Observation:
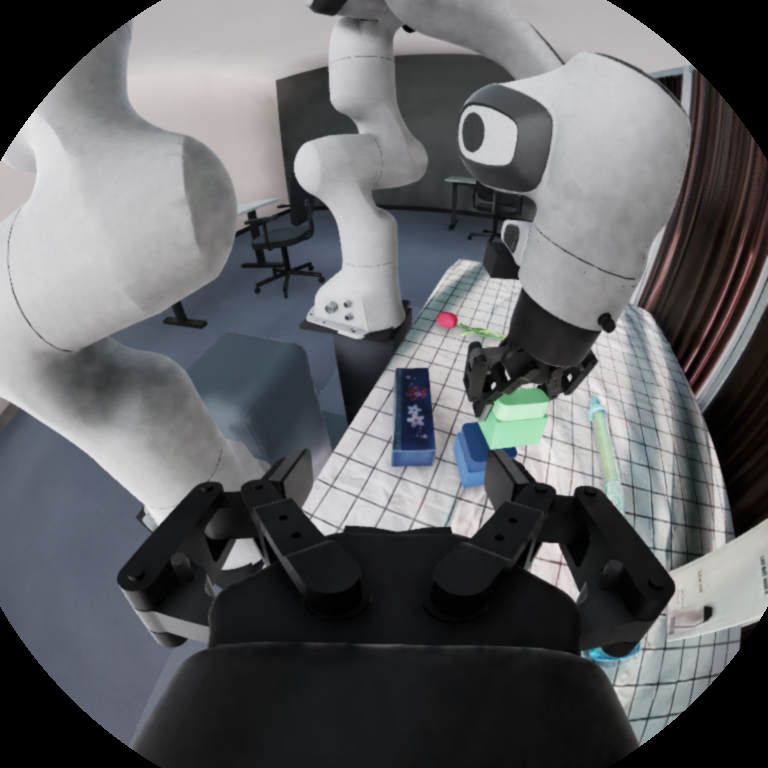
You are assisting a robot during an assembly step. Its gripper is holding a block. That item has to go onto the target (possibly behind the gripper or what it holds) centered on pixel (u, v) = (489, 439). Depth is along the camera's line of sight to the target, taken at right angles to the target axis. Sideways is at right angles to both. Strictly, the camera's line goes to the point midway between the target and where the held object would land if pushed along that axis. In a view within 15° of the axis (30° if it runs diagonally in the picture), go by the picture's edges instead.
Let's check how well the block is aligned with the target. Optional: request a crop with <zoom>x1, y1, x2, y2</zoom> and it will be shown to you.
<zoom>420, 350, 570, 500</zoom>
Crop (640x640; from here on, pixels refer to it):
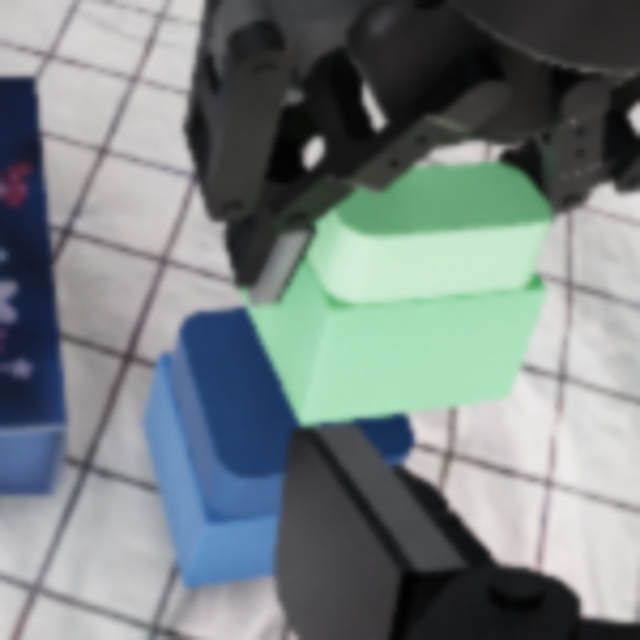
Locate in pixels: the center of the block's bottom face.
[367, 336]
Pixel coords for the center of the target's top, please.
[296, 382]
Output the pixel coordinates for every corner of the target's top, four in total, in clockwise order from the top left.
[172, 312], [359, 292], [424, 454], [222, 484]
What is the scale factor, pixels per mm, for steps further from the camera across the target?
2.7
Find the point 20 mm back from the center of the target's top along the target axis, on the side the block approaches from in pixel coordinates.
[312, 338]
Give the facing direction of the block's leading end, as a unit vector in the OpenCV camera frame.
[0.02, 0.85, 0.53]
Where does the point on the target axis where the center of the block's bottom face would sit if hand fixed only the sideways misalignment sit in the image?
[312, 340]
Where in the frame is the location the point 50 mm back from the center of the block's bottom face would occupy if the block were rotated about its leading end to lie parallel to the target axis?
[416, 209]
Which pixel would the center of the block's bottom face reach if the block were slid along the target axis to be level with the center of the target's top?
[350, 378]
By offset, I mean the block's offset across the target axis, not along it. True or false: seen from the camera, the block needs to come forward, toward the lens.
True
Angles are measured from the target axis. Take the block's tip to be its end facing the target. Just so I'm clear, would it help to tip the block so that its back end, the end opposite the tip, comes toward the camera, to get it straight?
Yes
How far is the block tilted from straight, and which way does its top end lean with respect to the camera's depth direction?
10 degrees, top end away from the camera
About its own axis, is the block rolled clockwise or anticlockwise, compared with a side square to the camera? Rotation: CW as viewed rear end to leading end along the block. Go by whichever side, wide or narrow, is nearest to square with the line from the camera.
Anticlockwise
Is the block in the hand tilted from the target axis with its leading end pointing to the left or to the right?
Right
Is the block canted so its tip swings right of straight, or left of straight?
Right
